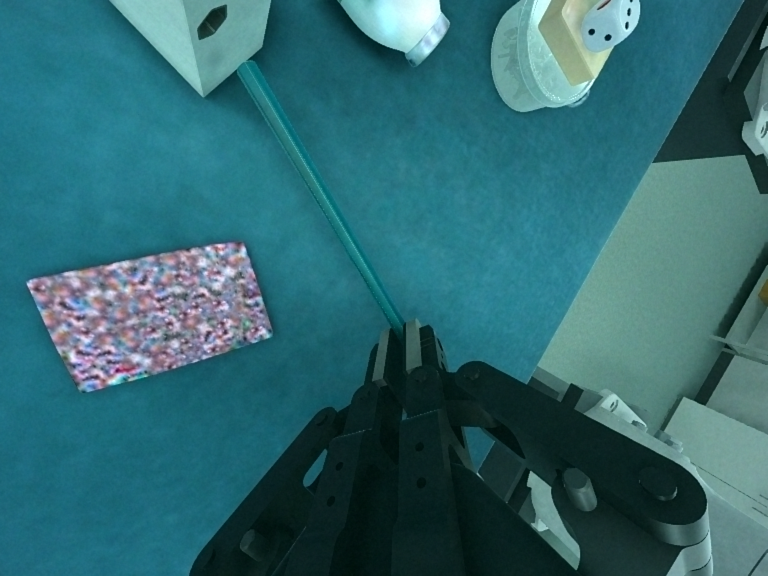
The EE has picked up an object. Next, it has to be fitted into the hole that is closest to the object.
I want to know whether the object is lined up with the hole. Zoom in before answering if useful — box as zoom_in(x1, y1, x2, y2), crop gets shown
zoom_in(150, 0, 360, 210)
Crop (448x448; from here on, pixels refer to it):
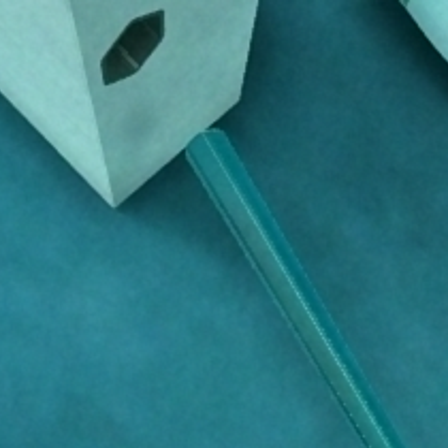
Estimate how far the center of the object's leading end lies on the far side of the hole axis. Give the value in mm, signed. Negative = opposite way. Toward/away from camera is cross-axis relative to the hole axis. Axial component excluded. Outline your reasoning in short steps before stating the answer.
Leading end at (202, 140), hole at (133, 48)
Gap along the axis ≈ 9.9 mm
Pushed straight in, it lands at (147, 75)
Its miss has a component of 28.5 px away from the camera
Scale that way ≈ 2.94 px/mm
Offset = 28.5 / 2.94 = 9.7 mm
So: 9.7
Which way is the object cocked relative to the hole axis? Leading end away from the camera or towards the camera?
Away
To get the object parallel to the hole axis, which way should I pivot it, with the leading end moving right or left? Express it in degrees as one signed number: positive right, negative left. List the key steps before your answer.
Leading end at (202, 140)
30 mm back along its center line: (311, 324)
If it were straight, that would be at (340, 303)
The difference has a component of 34.9 px left
At about 5.58 px/mm, that's 34.9 / 5.58 = 6.3 mm
Its back end leans asin(6.3 / 30) = 12° that way, so its leading end points right
So: -12
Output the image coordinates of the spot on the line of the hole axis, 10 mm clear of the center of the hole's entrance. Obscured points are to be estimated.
(195, 121)
